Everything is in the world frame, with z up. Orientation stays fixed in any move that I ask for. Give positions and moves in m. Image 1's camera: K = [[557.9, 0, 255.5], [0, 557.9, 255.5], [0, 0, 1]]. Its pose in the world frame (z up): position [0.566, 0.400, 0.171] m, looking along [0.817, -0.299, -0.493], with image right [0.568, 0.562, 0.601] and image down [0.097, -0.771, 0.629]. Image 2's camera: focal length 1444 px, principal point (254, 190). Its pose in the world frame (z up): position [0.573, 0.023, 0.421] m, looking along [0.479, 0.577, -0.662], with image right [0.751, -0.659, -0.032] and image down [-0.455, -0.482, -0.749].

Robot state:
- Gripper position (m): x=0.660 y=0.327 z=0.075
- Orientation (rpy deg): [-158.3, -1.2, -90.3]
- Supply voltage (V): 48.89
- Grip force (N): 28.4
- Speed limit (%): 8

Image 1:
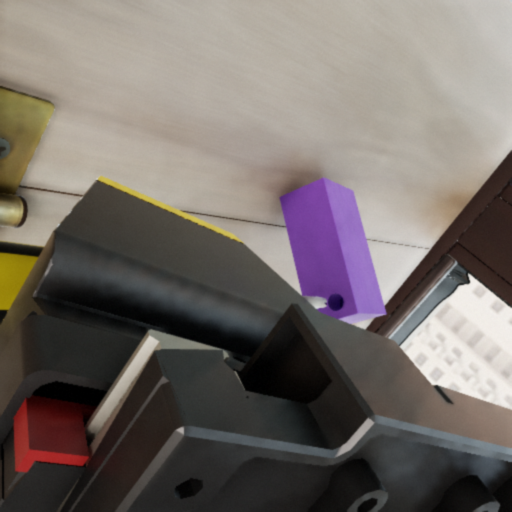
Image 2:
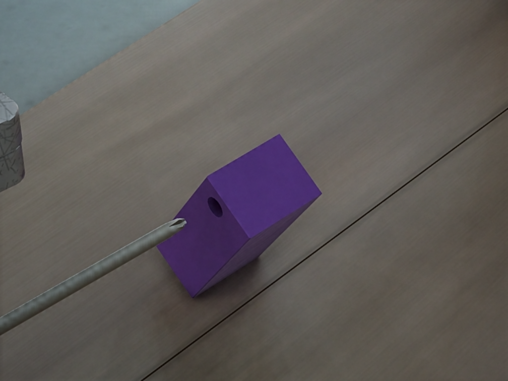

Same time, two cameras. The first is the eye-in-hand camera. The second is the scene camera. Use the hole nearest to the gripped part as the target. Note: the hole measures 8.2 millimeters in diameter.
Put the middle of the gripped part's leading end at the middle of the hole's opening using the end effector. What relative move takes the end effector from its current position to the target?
x=0.013 y=0.000 z=-0.002
